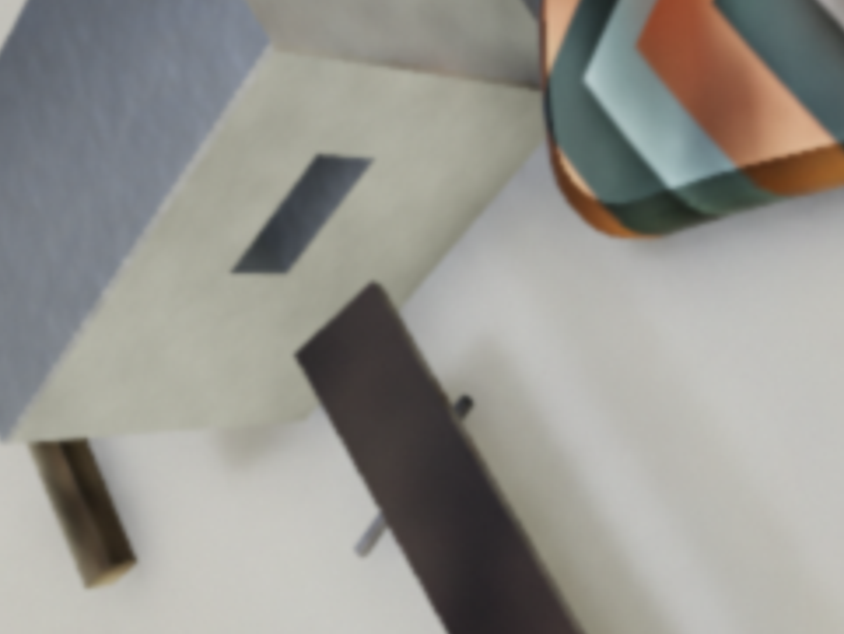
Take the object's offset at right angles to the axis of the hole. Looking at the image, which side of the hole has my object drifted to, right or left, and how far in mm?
Left, 2.1 mm

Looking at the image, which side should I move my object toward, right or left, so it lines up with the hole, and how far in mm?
Right, 2.1 mm

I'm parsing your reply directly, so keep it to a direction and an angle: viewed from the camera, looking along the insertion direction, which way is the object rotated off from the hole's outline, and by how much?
clockwise 19°

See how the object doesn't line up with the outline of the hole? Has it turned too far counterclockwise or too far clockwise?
clockwise

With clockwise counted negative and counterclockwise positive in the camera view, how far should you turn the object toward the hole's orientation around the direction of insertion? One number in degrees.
+19°
